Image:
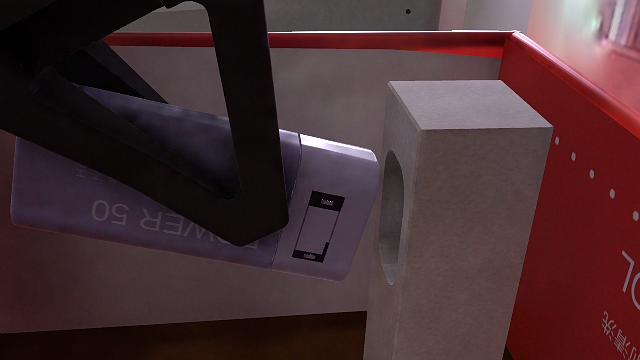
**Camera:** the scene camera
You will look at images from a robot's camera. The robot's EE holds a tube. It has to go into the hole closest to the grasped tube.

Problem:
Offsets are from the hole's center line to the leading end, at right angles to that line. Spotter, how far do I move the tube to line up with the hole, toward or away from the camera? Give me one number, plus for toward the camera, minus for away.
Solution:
-6.2 mm

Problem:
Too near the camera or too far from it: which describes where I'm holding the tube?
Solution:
Too near the camera.

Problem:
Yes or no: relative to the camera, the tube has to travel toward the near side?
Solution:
No

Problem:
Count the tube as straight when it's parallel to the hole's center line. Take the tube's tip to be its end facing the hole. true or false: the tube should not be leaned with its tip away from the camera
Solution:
true

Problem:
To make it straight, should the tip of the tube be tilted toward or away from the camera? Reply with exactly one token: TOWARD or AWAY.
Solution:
TOWARD

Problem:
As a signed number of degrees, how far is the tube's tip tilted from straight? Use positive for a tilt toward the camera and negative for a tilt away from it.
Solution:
-6°

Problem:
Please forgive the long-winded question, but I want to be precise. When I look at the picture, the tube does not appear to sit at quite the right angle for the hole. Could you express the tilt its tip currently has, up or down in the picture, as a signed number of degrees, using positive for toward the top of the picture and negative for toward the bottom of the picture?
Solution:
-13°

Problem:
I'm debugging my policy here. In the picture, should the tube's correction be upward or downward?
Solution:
Downward

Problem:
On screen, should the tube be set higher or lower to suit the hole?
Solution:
lower
